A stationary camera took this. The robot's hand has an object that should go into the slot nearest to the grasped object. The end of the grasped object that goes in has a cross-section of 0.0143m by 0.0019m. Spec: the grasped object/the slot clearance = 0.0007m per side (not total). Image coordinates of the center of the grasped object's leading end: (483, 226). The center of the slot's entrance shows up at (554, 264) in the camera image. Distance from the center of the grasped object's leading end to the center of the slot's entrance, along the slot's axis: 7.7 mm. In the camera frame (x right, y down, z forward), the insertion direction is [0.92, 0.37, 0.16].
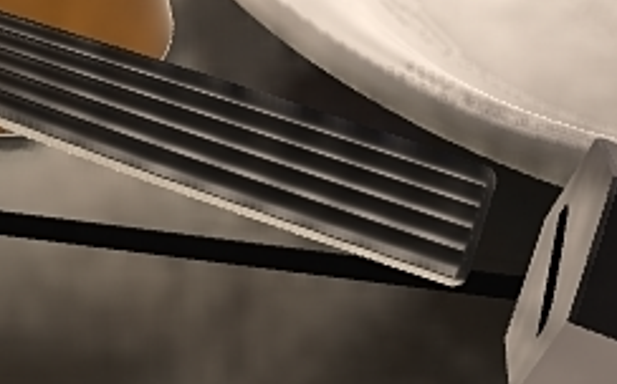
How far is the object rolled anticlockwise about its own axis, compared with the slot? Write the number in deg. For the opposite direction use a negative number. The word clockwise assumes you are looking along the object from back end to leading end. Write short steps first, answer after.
Across its leading end, its midline runs from (465, 285) to (499, 172)
Matched to the slot, that would run from (465, 284) to (498, 174)
So it's rolled about 2° clockwise
Answer: -2
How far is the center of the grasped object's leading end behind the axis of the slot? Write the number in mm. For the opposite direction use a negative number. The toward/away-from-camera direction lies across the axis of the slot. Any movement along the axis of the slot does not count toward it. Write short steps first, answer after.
Leading end at (483, 226), slot at (554, 264)
Gap along the axis ≈ 7.7 mm
Pushed straight in, it lands at (560, 256)
Its miss has a component of 2.9 px toward the viewer
Scale that way ≈ 2.27 px/mm
Offset = 2.9 / 2.27 = 1.3 mm
Answer: -1.3
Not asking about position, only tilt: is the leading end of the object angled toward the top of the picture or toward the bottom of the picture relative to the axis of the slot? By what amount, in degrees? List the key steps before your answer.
Leading end at (483, 226)
30 mm back along its center line: (164, 120)
If it were straight, that would be at (162, 103)
The difference has a component of 16.2 px toward the bottom of the picture
At about 11.4 px/mm, that's 16.2 / 11.4 = 1.4 mm
Its back end leans asin(1.4 / 30) = 3° that way, so its leading end points toward the top of the picture
Answer: 3° up
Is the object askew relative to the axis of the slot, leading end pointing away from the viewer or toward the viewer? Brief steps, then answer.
If it were straight, the object would be seen about 82° from end-on
It's seen about 88° from end-on
Its back end leans 88 - 82 = 6° away from the viewer, so its leading end points toward the viewer
Answer: Toward
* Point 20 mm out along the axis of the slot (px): (352, 186)
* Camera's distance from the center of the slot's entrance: 10.5 cm
